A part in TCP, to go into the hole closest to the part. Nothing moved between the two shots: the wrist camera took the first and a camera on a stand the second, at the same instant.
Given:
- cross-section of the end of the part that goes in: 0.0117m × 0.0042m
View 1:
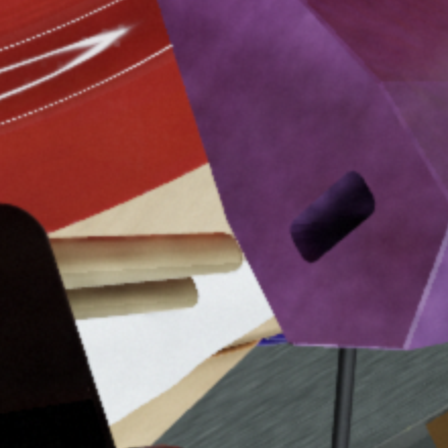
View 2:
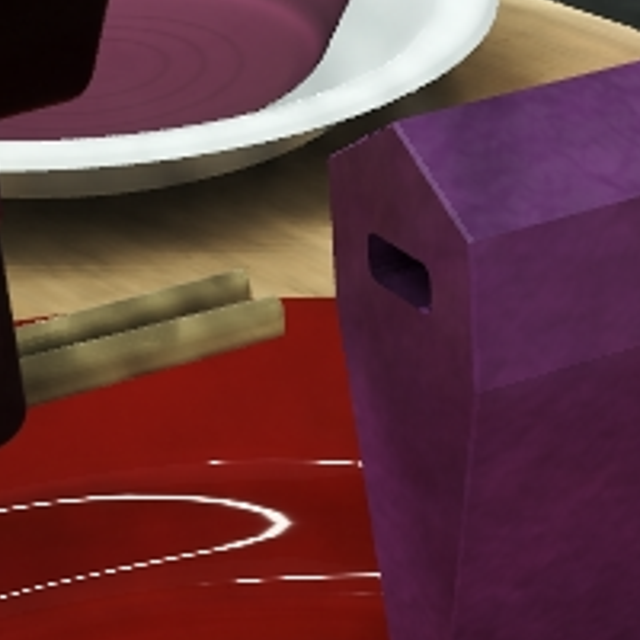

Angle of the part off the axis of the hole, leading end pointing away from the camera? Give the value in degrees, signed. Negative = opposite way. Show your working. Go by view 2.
If it were straight, the part would be seen about 66° from end-on
It's seen about 68° from end-on
Its tail end leans 68 - 66 = 2° away from the camera, so its leading end points toward the camera
Answer: -2
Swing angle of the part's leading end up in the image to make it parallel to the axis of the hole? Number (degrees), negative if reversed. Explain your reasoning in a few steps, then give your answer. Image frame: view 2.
Leading end at (261, 301)
10 mm back along its center line: (173, 325)
If it were straight, that would be at (175, 325)
The difference has a component of 0.1 px up in the image
At about 9.82 px/mm, that's 0.1 / 9.82 = 0.0 mm
Its tail end leans asin(0.0 / 10) = 0° that way
Answer: 0
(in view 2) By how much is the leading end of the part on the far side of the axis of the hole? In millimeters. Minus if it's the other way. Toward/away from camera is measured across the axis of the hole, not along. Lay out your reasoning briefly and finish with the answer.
View 2: leading end at (261, 301), hole at (399, 272)
View 1: leading end at (208, 271), hole at (331, 217)
Let g be the gap along the axis, d the offset away from view 2's camera, and s the offset downward in view 2
s ≈ -0.9 mm
In view 2 it looks 14.4 mm out along the axis: 0.89 g + 0.45 d = 14.4
In view 1 it looks 4.5 mm across the axis (down is positive): -0.81 d - 0.58 s = 4.5
Solving: g = 18.7 mm, d = -4.9 mm
Answer: -4.9
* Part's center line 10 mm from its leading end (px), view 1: (141, 275)
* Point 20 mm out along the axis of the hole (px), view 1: (209, 229)
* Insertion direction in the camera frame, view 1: [0.77, 0.02, 0.64]
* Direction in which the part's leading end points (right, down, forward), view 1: [0.75, 0.06, 0.65]
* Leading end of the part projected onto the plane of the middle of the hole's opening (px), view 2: (417, 259)
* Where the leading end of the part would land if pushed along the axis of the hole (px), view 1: (321, 257)
